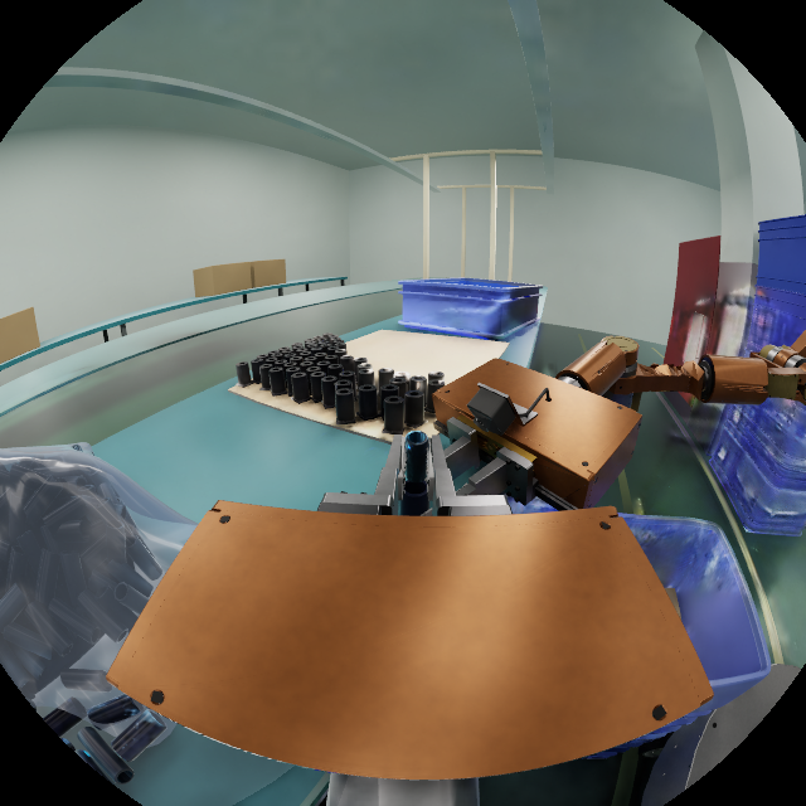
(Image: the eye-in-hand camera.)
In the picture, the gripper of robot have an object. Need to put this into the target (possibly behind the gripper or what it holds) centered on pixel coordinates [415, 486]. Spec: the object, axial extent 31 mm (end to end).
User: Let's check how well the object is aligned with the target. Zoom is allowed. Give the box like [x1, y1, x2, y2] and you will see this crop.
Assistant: [340, 390, 470, 520]
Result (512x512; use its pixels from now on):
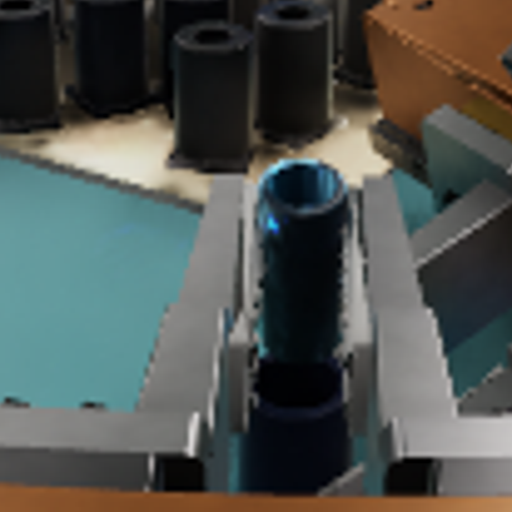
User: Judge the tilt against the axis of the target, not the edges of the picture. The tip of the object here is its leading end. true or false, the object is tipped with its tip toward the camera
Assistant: false
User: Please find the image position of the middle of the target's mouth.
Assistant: [297, 380]
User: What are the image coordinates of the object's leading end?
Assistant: [301, 336]
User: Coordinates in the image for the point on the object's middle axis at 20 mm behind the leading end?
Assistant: [302, 242]
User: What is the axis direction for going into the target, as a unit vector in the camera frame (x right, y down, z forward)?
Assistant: [0.00, 0.91, 0.41]
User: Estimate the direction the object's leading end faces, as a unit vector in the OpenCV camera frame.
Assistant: [0.02, 0.82, 0.57]
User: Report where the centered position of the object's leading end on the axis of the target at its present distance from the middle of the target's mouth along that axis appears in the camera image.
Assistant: [298, 336]
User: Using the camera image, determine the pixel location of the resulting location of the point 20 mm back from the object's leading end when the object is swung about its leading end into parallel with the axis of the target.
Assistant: [304, 226]
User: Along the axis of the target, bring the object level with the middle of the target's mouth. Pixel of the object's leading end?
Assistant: [300, 380]
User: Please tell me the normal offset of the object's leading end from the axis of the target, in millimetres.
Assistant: 0.5
